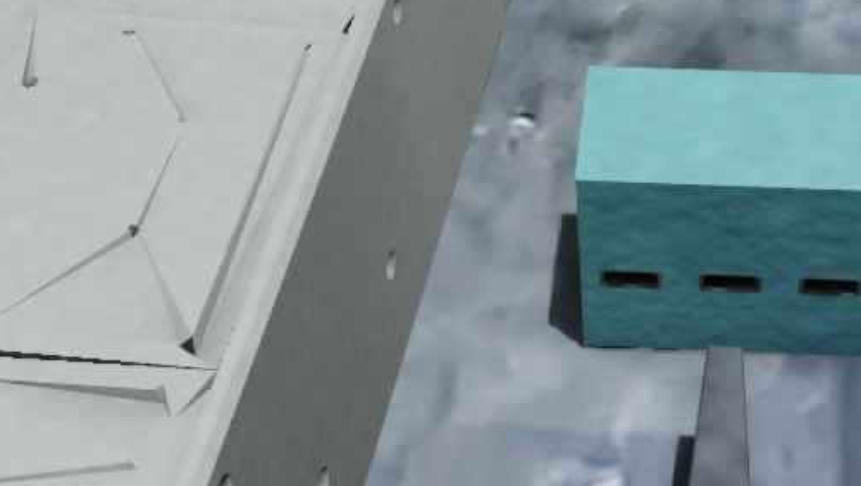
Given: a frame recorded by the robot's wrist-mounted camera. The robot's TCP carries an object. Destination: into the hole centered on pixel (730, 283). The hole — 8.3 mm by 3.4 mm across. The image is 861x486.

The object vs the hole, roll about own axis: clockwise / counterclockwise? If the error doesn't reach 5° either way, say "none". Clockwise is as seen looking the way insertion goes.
none
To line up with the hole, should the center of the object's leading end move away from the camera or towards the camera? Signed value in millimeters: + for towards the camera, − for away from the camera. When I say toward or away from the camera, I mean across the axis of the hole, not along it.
-8.6
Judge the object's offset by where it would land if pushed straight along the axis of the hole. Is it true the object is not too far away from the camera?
Yes
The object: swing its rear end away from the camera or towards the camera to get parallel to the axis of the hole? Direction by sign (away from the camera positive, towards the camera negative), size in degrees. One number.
-1
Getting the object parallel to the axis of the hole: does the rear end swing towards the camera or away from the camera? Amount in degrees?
1° towards
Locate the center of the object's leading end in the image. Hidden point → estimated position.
(725, 347)
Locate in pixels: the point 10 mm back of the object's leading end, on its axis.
(722, 405)
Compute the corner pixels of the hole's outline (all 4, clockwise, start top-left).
(703, 275), (757, 277), (756, 292), (702, 290)
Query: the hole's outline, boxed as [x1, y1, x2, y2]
[702, 275, 757, 292]
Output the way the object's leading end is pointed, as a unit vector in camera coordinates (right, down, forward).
[0.07, -0.74, 0.67]
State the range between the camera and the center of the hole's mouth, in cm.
25.0 cm
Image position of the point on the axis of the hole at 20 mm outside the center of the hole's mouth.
(727, 388)
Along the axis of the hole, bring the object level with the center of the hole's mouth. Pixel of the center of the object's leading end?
(727, 246)
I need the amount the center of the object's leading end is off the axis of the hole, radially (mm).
8.6
